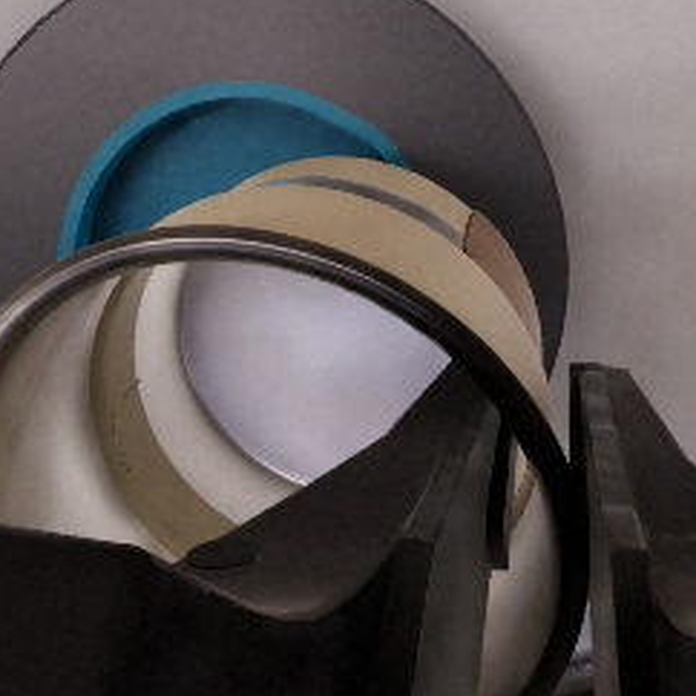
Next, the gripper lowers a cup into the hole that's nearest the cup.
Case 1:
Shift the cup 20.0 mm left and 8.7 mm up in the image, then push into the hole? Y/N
No. Tilt the cup's back end 10° right and 7° up in the image, pivoting on its leading end. Then make that move, and slide it straight in.
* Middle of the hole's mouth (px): (244, 277)
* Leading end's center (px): (349, 335)
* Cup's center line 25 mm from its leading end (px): (324, 386)
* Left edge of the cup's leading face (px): (180, 327)
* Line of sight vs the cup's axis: 22°

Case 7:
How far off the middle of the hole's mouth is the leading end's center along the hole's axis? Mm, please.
Can't tell exactly when looking along the axis: roughly 0 to 18 mm. A look from the side would settle it.
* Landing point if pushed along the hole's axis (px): (348, 319)
